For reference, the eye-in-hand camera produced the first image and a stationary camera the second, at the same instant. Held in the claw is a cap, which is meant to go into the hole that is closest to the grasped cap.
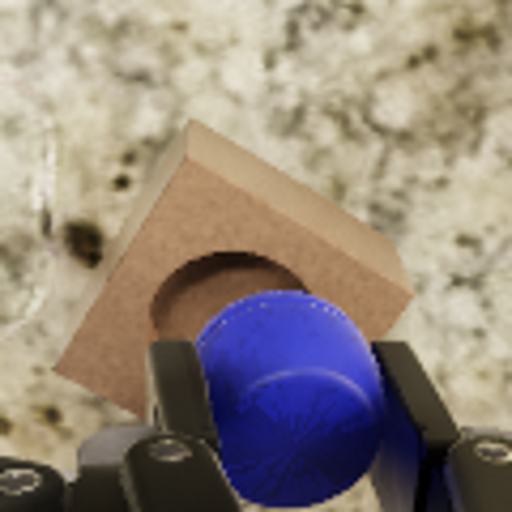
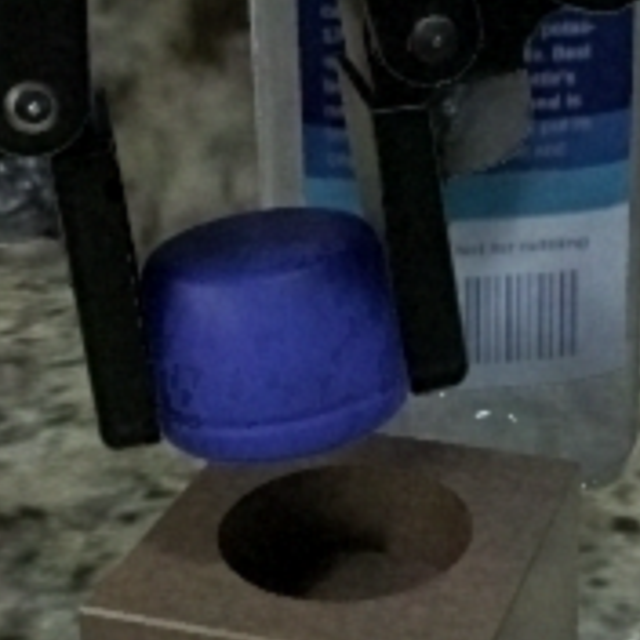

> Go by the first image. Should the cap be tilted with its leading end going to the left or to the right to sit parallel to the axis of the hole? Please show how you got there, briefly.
Leading end at x=276, y=365
20 mm back along its center line: x=292, y=432
If it were straight, that would be at x=282, y=423
The difference has a component of 10.4 px to the right
At about 6.58 px/mm, that's 10.4 / 6.58 = 1.6 mm
Its back end leans asin(1.6 / 20) = 5° that way, so its leading end points to the left
So: right
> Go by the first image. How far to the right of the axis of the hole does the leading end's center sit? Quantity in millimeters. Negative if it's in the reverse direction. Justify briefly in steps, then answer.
Leading end at x=276, y=365, hole at x=232, y=333
Gap along the axis ≈ 18.4 mm
Pushed straight in, it lands at x=271, y=322
Its miss has a component of 39.2 px to the right
Scale that way ≈ 5.45 px/mm
Offset = 39.2 / 5.45 = 7.2 mm
So: +7.2
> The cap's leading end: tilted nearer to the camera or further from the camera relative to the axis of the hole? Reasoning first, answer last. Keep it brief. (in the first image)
If it were straight, the cap would be seen about 26° from end-on
It's seen about 32° from end-on
Its back end leans 32 - 26 = 6° further from the camera, so its leading end points nearer to the camera
So: nearer
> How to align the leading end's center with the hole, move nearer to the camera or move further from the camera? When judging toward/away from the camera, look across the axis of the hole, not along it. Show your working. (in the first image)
The first image: leading end at x=276, y=365, hole at x=232, y=333
The second image: leading end at x=288, y=415, hole at x=346, y=528
Let g be the gap along the axis, d the offset away from the first image's camera, and s the offset to the right in the first image
s ≈ 7.2 mm
In the first image it looks 5.6 mm out along the axis: 0.41 g + 0.91 d - 0.04 s = 5.6
In the second image it looks 13.7 mm out along the axis: 0.85 g + 0.51 d - 0.13 s = 13.7
Solving: g = 18.3 mm, d = -1.8 mm
So: further
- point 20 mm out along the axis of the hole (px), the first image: x=234, y=381
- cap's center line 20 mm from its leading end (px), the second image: x=263, y=260
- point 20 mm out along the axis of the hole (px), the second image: x=341, y=387
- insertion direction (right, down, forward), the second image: [-0.01, 0.93, 0.36]
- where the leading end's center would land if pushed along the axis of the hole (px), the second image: x=294, y=546
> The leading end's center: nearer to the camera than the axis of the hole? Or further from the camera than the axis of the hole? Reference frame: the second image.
nearer
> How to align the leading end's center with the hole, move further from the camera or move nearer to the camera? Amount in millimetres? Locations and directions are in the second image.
further, 3.4 mm
